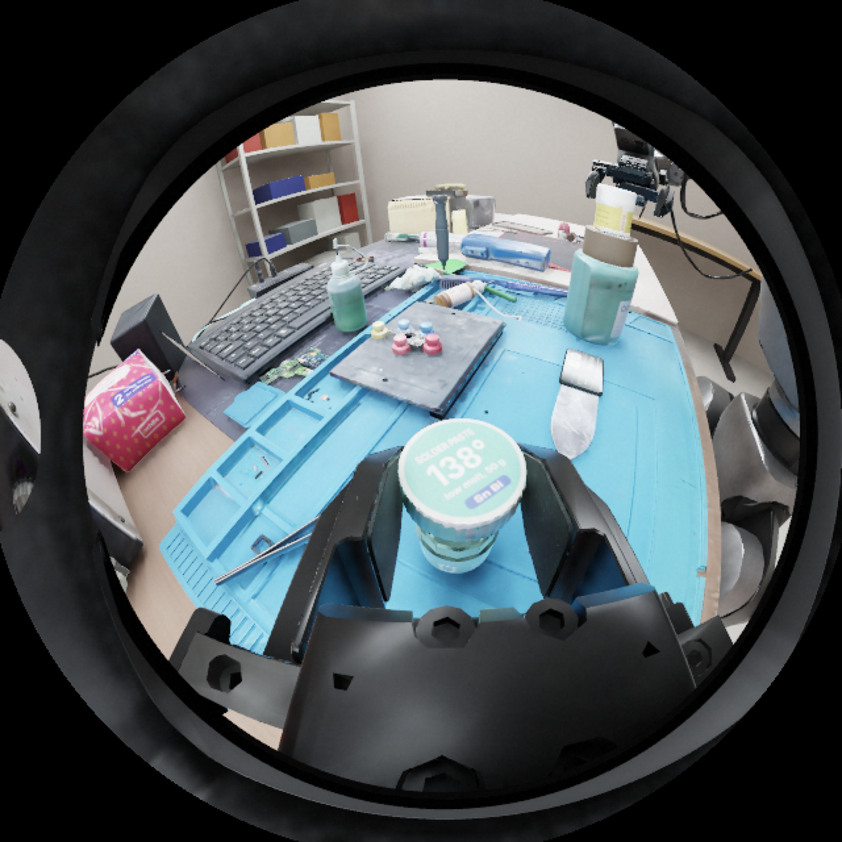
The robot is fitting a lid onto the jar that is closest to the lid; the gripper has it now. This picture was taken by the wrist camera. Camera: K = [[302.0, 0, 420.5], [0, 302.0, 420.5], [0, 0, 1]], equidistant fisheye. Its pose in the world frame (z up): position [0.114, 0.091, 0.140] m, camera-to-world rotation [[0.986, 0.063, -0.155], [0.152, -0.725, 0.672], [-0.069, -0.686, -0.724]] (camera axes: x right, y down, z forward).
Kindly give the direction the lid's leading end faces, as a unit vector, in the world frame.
[0.00, -0.01, -1.00]
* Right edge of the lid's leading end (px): [520, 489]
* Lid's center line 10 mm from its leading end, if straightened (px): [462, 468]
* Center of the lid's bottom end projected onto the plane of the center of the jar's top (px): [458, 518]
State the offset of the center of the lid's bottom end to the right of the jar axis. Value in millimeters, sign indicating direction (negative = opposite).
0.2
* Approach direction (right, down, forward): [0.07, 0.69, 0.72]
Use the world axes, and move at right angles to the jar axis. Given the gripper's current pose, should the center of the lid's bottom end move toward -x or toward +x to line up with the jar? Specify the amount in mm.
0.2 mm -x
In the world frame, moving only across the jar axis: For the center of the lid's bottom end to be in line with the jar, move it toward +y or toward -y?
+y
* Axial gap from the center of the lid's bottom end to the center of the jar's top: 24.1 mm
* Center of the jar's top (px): [458, 512]
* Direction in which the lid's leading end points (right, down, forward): [0.06, 0.70, 0.71]
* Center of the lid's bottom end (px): [461, 486]
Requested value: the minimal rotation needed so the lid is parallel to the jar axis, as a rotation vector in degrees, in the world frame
[1, 0, 0]
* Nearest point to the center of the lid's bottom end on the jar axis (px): [461, 479]
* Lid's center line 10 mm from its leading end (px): [462, 468]
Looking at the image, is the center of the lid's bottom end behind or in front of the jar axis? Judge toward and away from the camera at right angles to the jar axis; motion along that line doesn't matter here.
In front
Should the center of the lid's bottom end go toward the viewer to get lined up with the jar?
No
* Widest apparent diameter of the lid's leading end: 119 px
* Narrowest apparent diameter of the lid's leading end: 101 px
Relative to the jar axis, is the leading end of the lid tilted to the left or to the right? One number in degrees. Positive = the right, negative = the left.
-0.2
